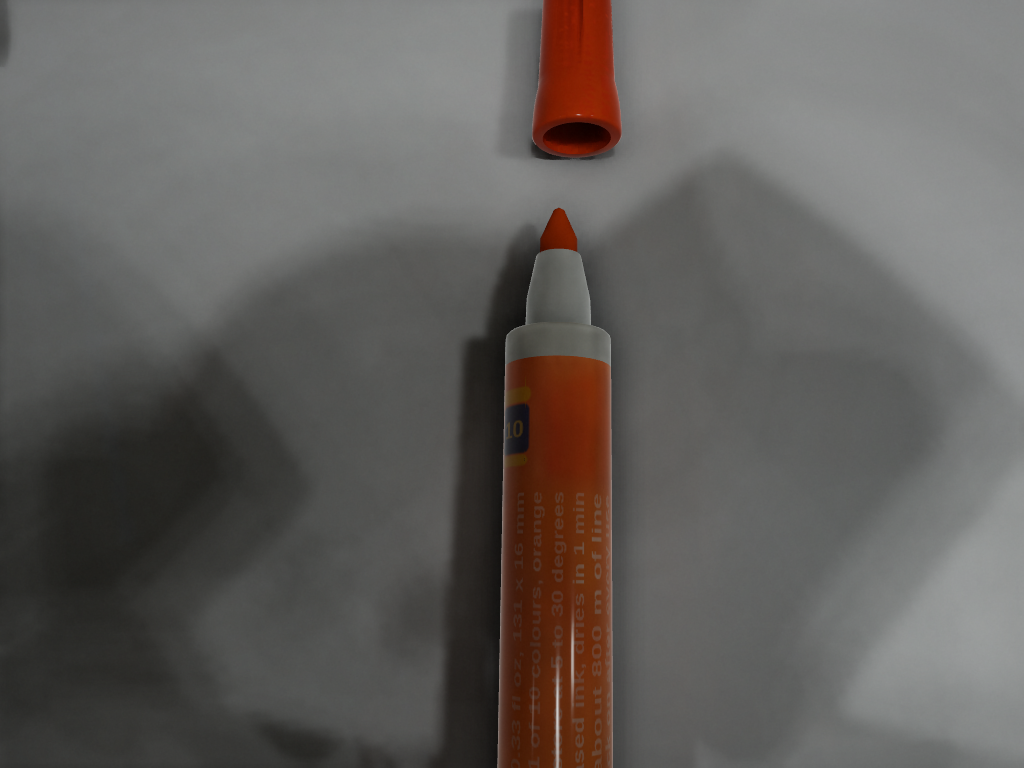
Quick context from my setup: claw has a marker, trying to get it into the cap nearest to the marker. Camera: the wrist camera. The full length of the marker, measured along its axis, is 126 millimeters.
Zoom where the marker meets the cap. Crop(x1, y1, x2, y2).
crop(410, 0, 730, 320)
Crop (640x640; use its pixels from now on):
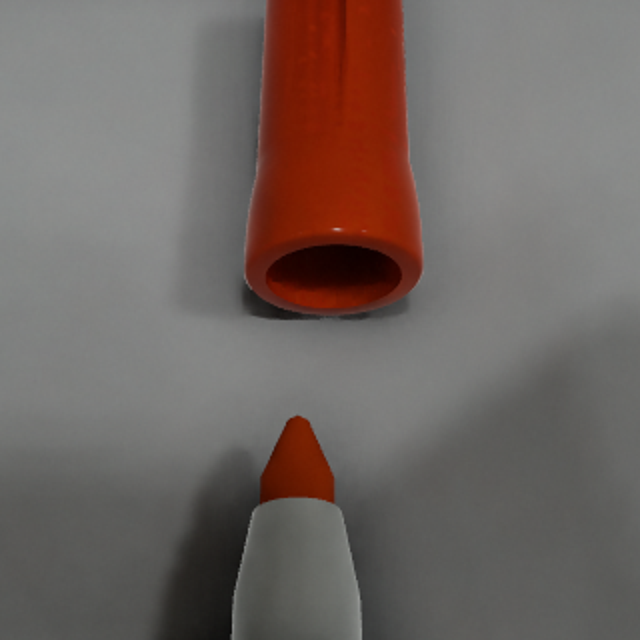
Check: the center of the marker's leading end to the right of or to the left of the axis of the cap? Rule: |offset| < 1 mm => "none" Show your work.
Leading end at (297, 415), cap at (333, 277)
Gap along the axis ≈ 11.9 mm
Pushed straight in, it lands at (299, 277)
Its miss has a component of 34.2 px left
Scale that way ≈ 12.16 px/mm
Offset = 34.2 / 12.16 = 2.8 mm
Answer: left
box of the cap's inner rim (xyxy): [265, 244, 401, 307]
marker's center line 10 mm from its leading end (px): (297, 531)
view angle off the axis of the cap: 64°
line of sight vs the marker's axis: 65°
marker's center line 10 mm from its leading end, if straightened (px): (296, 533)
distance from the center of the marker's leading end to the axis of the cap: 2.8 mm
